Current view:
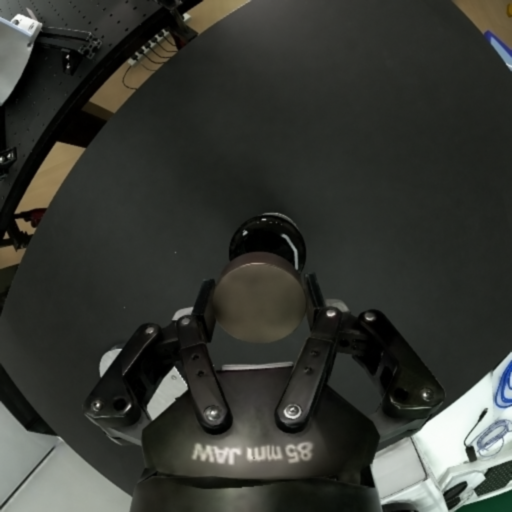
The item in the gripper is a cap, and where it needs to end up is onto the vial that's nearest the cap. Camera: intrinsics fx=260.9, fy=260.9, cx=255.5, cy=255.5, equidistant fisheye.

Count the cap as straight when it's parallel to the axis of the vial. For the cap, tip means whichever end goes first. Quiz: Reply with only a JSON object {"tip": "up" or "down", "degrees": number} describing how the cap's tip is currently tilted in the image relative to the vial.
{"tip": "up", "degrees": 11.0}
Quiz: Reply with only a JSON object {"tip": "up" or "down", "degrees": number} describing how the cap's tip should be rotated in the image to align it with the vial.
{"tip": "down", "degrees": 11.0}
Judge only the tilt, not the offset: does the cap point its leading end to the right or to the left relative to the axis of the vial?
Left
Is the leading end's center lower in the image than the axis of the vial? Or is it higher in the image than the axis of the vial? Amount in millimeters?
Lower, 14.3 mm
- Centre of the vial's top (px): [264, 261]
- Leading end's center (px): [259, 291]
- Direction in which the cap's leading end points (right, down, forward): [0.03, -0.37, 0.93]
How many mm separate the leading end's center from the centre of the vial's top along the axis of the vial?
Unclear from nearly end-on: roughly 11 to 31 mm. A look from the side would settle it.
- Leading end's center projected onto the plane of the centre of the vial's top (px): [263, 280]
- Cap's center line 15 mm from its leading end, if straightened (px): [257, 300]
